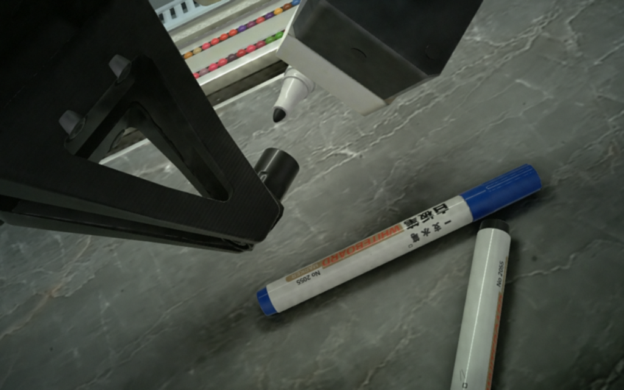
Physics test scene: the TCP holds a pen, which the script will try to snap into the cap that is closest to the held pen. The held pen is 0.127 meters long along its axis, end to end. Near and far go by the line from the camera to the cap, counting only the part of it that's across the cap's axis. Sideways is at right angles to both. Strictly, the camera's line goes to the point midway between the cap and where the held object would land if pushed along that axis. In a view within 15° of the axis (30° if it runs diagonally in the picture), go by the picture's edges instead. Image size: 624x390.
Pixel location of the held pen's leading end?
(274, 121)
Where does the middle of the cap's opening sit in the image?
(281, 160)
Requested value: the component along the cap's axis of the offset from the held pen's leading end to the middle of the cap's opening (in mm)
15 mm
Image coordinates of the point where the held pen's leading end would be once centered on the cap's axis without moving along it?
(299, 130)
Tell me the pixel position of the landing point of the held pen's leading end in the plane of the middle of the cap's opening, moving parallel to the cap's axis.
(255, 151)
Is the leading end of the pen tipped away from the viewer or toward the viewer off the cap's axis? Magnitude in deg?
toward, 6 deg
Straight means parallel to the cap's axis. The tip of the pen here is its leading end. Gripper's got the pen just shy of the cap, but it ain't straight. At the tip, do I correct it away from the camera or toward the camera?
Away
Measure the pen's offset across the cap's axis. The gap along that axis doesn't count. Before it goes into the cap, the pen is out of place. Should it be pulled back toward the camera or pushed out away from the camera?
Pulled back
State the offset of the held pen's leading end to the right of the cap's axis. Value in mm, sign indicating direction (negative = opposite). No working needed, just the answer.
-9
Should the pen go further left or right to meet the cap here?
right
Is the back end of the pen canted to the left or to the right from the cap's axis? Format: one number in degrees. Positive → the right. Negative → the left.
-1
